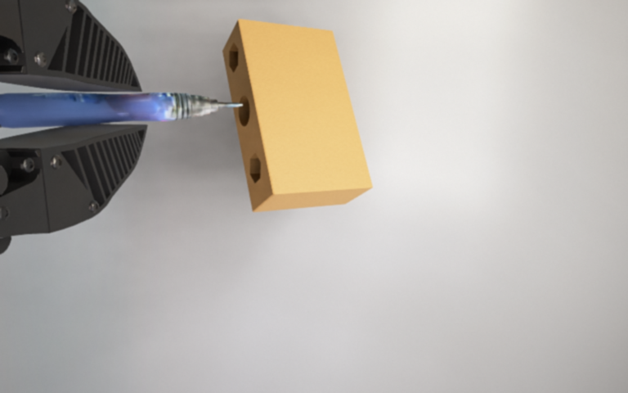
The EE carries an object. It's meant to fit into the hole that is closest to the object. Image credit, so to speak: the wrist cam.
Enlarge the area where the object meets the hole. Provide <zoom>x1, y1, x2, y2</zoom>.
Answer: <zoom>140, 20, 290, 170</zoom>
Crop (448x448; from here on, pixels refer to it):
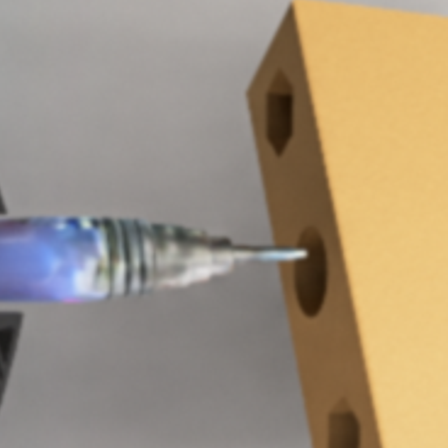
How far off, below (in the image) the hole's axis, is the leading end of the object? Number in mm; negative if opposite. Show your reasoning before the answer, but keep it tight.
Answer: Leading end at (306, 253), hole at (310, 272)
Gap along the axis ≈ 3.4 mm
Pushed straight in, it lands at (328, 253)
Its miss has a component of 18.8 px up in the image
Scale that way ≈ 6.98 px/mm
Offset = 18.8 / 6.98 = 2.7 mm
Answer: -2.7
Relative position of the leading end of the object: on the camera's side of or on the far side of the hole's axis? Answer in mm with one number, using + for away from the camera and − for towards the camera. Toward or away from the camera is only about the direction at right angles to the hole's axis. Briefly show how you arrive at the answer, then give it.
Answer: Leading end at (306, 253), hole at (310, 272)
Gap along the axis ≈ 3.4 mm
Pushed straight in, it lands at (328, 253)
Its miss has a component of 18.5 px towards the camera
Scale that way ≈ 2.57 px/mm
Offset = 18.5 / 2.57 = 7.2 mm
Answer: -7.2
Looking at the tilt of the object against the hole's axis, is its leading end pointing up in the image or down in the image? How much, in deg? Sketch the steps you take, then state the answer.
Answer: Leading end at (306, 253)
30 mm back along its center line: (88, 258)
If it were straight, that would be at (91, 246)
The difference has a component of 12.6 px down in the image
At about 7.69 px/mm, that's 12.6 / 7.69 = 1.6 mm
Its back end leans asin(1.6 / 30) = 3° that way, so its leading end points up in the image
Answer: up, 3°
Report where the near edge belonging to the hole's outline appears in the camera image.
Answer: (327, 272)
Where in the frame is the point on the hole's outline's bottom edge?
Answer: (310, 318)
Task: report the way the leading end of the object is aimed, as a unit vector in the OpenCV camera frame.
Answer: [0.91, -0.11, 0.41]
